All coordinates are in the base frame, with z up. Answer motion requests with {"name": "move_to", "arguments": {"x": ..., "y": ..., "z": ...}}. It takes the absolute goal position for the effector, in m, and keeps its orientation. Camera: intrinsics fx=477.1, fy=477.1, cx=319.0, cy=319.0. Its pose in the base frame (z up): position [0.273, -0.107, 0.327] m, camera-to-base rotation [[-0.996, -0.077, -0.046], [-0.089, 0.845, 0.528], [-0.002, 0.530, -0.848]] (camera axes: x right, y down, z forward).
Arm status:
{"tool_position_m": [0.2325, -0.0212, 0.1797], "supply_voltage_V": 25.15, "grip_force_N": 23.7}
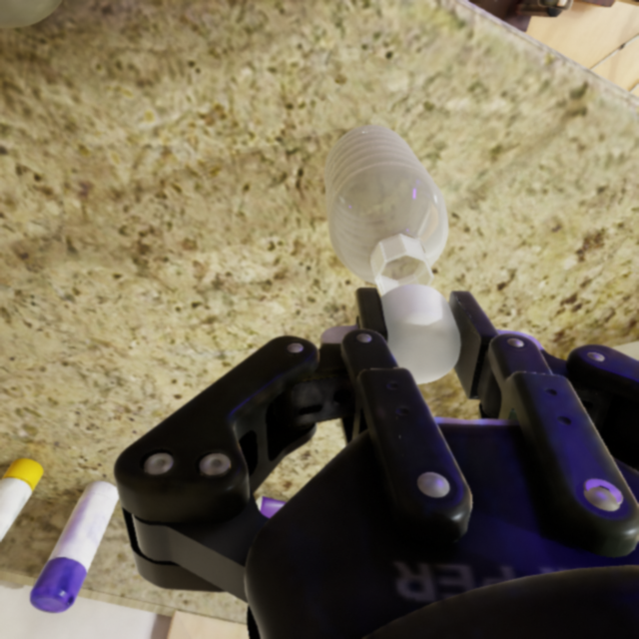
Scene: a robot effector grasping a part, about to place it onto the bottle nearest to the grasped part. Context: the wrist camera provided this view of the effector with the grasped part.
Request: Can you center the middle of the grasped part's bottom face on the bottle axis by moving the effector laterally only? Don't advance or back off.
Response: {"name": "move_to", "arguments": {"x": 0.2321, "y": -0.0259, "z": 0.1797}}
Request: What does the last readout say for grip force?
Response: 23.7 N
